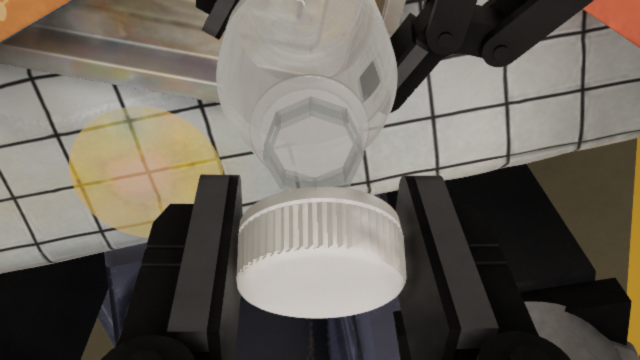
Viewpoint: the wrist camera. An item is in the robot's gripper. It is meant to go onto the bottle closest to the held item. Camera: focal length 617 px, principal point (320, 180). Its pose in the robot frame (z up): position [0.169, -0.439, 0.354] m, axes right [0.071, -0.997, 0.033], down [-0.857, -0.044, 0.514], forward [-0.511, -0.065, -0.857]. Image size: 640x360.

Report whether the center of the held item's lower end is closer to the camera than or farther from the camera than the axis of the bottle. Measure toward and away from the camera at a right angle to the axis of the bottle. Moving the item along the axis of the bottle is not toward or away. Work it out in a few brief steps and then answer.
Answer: Leading end at (319, 228), bottle at (314, 156)
Gap along the axis ≈ 39.1 mm
Pushed straight on, it lands at (314, 132)
Its miss has a component of 24.2 px closer to the camera
Scale that way ≈ 3.71 px/mm
Offset = 24.2 / 3.71 = 6.5 mm
Answer: closer
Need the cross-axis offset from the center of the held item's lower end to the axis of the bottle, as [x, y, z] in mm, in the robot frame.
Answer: [-6.5, -0.4, 0.0]
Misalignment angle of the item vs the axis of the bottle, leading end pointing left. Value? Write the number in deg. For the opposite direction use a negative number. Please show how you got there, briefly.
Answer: Leading end at (319, 228)
10 mm back along its center line: (320, 279)
If it were straight, that would be at (321, 262)
The difference has a component of 1.5 px left
At about 5.86 px/mm, that's 1.5 / 5.86 = 0.3 mm
Its tail end leans asin(0.3 / 10) = 2° that way, so its leading end points right
Answer: -2
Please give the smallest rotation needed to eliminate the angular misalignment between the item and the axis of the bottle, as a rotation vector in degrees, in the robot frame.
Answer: [-1, 26, 0]
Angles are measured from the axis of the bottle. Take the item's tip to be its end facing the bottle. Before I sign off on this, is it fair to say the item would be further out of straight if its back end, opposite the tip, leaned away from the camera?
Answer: Yes
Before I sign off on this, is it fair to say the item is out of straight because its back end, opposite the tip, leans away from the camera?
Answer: Yes
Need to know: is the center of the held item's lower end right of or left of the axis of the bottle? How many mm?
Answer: 0.4 mm right
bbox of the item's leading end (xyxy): [238, 185, 400, 262]
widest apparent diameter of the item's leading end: 162 px
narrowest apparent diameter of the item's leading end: 77 px
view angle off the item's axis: 62°
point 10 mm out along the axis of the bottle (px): (315, 177)
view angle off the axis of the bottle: 29°
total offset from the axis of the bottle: 6.5 mm
